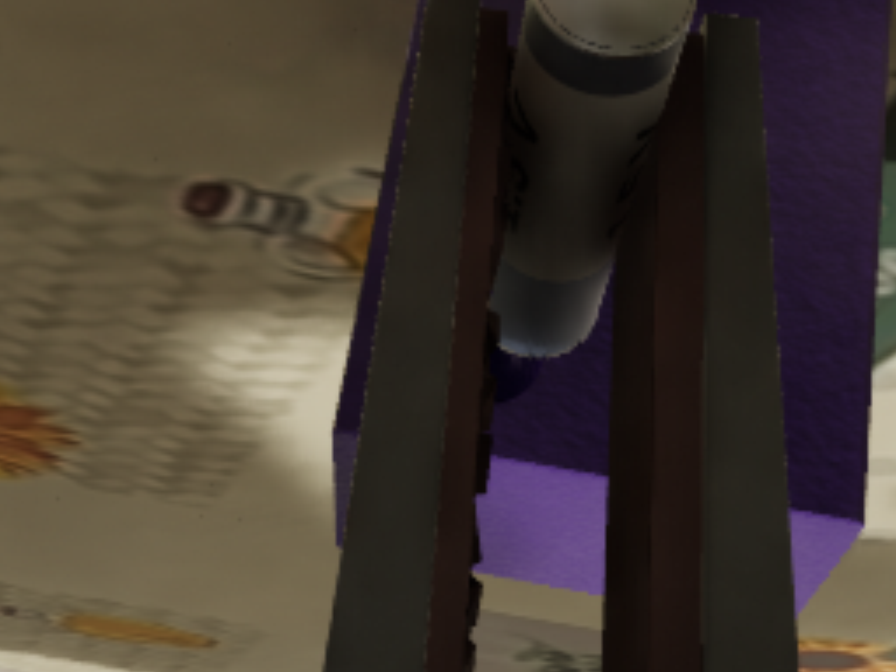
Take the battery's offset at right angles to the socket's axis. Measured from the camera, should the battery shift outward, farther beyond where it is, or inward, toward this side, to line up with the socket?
Outward

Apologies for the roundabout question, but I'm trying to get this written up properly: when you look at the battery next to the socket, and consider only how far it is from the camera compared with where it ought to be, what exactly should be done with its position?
Move it farther from the camera

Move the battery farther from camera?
Yes

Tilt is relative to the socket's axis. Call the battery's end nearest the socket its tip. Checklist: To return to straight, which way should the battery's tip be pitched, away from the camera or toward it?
The tip should be pitched 5° away from the camera.

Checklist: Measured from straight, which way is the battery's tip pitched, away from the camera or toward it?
The tip is pitched 5° toward the camera.

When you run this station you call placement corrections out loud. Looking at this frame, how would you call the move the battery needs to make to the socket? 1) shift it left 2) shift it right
1

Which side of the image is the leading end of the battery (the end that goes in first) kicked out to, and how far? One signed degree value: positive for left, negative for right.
2°

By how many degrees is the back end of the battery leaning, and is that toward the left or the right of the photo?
2°, toward the right.
